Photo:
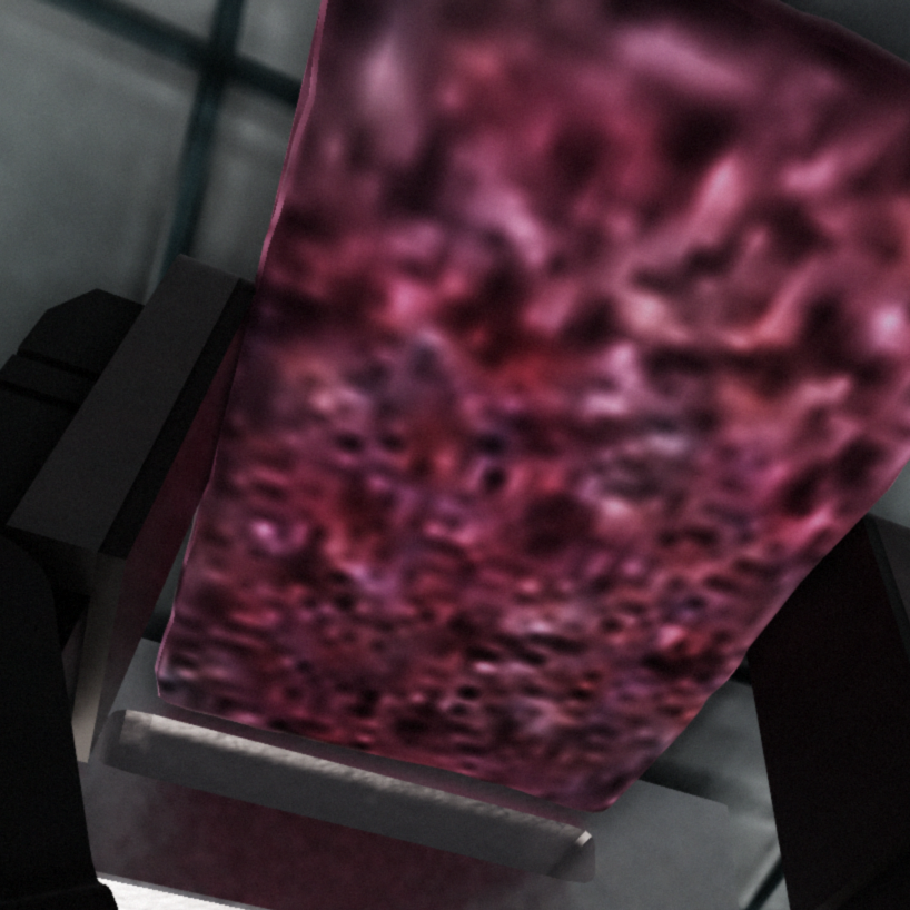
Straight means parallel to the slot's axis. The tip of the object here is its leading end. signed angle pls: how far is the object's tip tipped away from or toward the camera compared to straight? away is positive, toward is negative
-1.7°
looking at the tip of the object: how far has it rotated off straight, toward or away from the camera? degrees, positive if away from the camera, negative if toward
-1.7°
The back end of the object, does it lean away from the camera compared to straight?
Yes
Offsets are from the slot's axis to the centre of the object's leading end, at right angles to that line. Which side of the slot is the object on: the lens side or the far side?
the far side
